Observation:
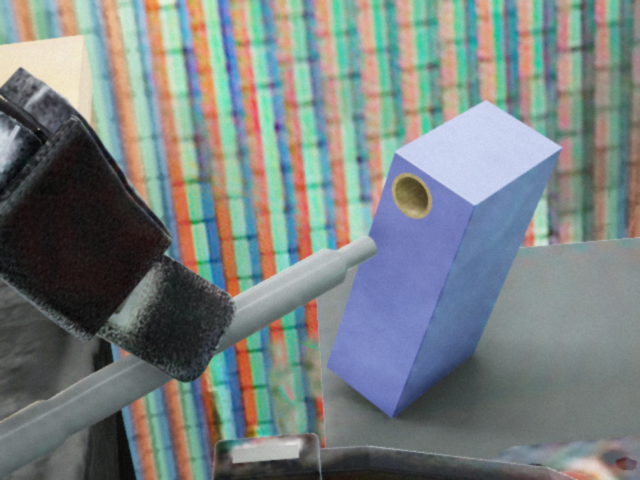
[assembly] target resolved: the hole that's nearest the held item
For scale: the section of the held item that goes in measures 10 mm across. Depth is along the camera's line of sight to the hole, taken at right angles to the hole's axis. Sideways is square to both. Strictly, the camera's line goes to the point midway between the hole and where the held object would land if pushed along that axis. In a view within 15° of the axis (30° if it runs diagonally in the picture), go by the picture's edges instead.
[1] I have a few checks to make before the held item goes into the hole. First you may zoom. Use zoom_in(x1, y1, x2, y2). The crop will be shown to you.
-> zoom_in(280, 70, 540, 330)
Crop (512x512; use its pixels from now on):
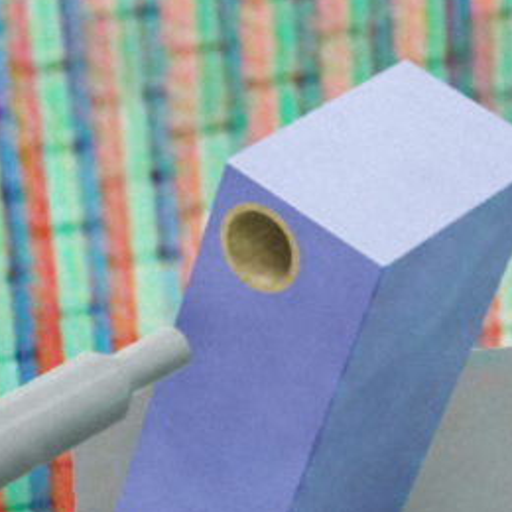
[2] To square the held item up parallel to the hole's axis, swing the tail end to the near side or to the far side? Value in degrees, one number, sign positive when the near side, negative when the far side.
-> 9
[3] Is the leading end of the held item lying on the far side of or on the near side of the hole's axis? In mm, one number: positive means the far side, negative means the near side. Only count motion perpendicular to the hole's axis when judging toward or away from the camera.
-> -8.4
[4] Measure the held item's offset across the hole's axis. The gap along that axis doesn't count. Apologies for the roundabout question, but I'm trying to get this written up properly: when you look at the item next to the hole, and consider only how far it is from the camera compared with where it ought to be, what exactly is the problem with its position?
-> It's too close to the camera
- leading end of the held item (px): [175, 346]
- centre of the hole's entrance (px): [259, 248]
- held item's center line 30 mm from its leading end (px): [2, 442]
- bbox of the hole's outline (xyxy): [226, 210, 292, 285]
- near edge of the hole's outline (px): [284, 231]
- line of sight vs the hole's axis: 43°
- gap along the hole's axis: 32.7 mm
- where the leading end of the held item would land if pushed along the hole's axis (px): [316, 256]
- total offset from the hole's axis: 9.9 mm
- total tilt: 9°
